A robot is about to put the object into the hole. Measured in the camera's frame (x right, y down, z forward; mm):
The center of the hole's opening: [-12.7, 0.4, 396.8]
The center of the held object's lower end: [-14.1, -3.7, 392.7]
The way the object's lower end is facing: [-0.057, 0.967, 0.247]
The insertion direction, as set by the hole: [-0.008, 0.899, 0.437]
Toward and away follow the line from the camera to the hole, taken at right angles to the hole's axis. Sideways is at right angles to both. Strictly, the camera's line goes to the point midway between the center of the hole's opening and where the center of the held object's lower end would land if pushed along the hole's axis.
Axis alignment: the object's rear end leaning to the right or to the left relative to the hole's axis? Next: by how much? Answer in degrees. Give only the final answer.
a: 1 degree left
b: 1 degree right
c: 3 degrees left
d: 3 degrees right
d

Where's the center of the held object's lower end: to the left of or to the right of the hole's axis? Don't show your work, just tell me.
left

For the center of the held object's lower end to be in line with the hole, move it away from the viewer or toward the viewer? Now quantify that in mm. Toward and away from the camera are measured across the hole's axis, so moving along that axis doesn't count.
away, 1.8 mm

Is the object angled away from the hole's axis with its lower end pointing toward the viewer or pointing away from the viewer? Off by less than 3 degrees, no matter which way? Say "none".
toward
